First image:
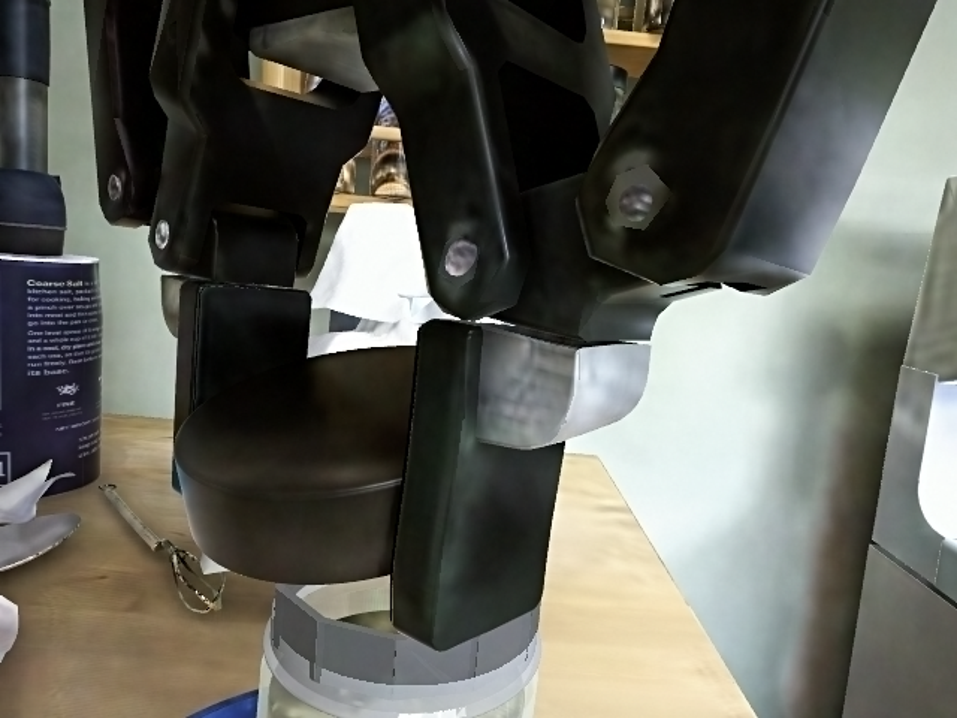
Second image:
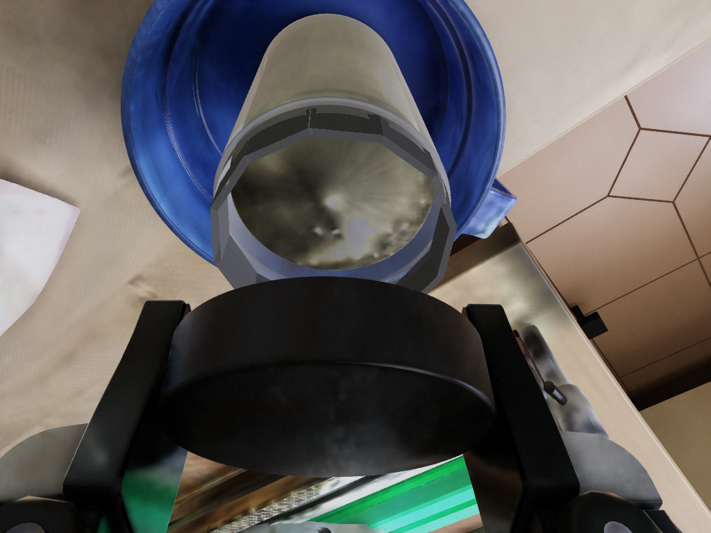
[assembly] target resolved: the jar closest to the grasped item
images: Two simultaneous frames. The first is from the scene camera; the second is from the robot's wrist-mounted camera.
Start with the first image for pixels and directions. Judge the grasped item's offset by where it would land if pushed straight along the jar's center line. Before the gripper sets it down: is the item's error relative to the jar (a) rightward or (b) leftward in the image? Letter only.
b
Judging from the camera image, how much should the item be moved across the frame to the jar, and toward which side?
8.9 mm toward the right
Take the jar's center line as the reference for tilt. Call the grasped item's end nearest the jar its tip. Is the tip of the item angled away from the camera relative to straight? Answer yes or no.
yes
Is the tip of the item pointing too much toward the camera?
No
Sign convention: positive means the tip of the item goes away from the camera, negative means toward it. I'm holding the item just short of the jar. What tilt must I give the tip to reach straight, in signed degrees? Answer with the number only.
-10.7
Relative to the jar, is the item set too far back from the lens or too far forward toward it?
Too far forward toward the lens, 7.9 mm.
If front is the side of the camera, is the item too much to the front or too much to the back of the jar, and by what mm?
Too much to the front, 7.9 mm.
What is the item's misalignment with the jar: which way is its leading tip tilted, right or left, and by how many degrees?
Right, 10.5 degrees
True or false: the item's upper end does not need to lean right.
false
